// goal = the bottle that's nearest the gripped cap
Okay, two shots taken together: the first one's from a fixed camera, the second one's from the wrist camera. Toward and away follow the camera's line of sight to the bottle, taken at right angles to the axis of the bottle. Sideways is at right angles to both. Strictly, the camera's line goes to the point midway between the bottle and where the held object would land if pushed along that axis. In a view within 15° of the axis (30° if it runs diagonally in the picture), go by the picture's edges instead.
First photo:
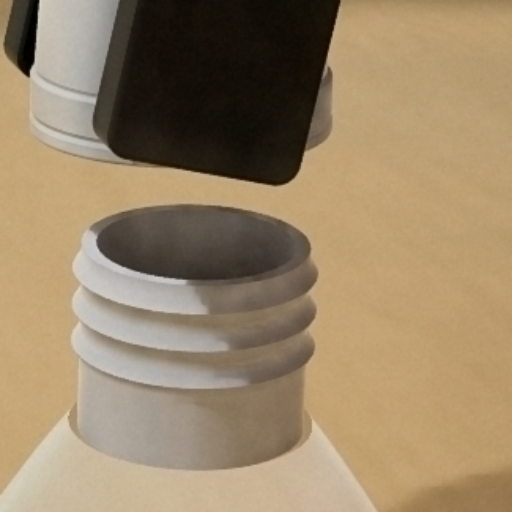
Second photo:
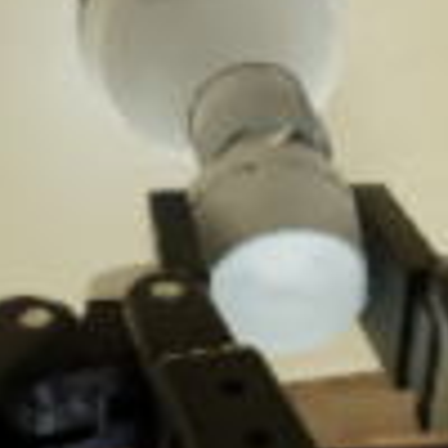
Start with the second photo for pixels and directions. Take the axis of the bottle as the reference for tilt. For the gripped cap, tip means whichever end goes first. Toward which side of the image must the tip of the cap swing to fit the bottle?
Left
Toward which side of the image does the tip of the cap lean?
Right
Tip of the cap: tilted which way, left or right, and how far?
4.0° to the right
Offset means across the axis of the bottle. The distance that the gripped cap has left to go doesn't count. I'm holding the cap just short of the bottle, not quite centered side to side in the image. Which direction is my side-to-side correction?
Rightward.
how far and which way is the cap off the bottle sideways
4.1 mm left
